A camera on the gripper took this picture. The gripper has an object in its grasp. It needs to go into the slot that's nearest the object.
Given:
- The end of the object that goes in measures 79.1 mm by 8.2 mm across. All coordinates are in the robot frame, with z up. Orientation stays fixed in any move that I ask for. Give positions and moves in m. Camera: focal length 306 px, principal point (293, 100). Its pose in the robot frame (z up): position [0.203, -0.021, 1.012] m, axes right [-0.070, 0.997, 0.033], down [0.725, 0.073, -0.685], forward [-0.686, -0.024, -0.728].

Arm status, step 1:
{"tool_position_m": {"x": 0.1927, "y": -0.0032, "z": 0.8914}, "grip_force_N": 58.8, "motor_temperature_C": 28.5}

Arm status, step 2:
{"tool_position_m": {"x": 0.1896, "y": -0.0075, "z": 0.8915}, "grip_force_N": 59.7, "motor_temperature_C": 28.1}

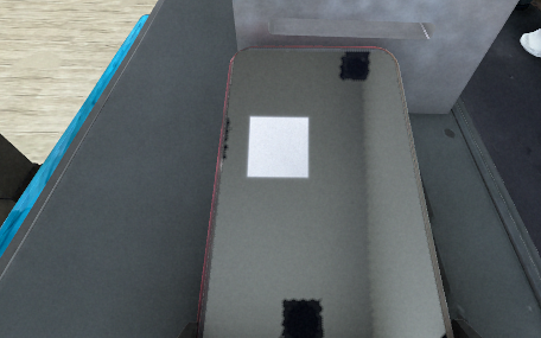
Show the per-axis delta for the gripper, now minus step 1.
{"x": -0.0031, "y": -0.0043, "z": 0.0001}
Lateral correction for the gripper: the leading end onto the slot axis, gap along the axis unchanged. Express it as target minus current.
{"x": -0.0014, "y": 0.0183, "z": 0.0078}
